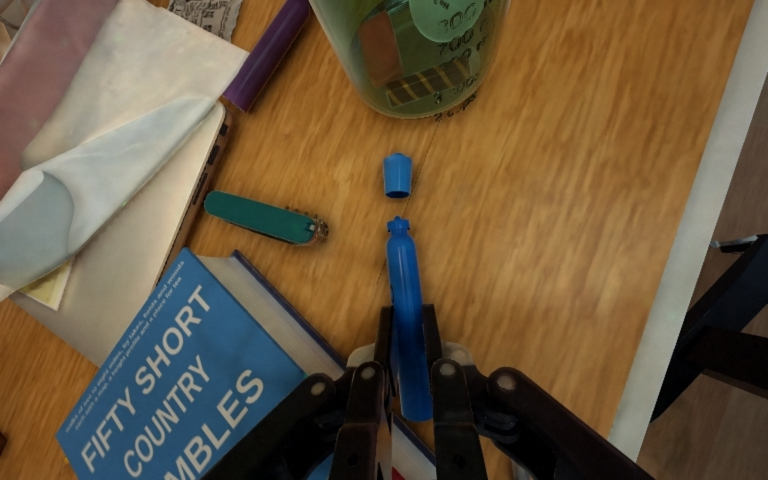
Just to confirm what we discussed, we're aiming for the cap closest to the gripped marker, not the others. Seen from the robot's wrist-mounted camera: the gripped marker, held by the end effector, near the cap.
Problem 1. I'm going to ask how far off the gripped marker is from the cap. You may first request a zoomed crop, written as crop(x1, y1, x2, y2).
crop(330, 110, 500, 280)
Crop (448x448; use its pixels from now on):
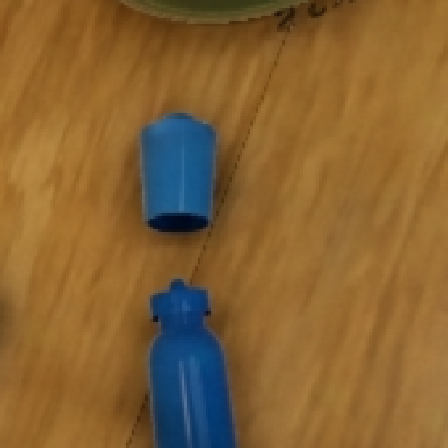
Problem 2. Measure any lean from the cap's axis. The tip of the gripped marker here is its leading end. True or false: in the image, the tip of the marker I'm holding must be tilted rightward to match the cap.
True
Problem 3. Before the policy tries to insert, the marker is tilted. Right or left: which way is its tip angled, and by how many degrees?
Left, 7 degrees
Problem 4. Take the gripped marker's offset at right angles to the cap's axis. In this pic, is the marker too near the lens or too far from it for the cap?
Too near
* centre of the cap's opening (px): (177, 223)
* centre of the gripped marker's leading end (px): (177, 278)
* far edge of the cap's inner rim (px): (177, 232)
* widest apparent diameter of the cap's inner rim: 61 px
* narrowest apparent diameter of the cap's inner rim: 19 px
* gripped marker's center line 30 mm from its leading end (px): (192, 417)
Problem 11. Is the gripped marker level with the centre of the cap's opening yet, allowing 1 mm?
no
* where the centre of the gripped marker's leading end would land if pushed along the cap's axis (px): (177, 212)
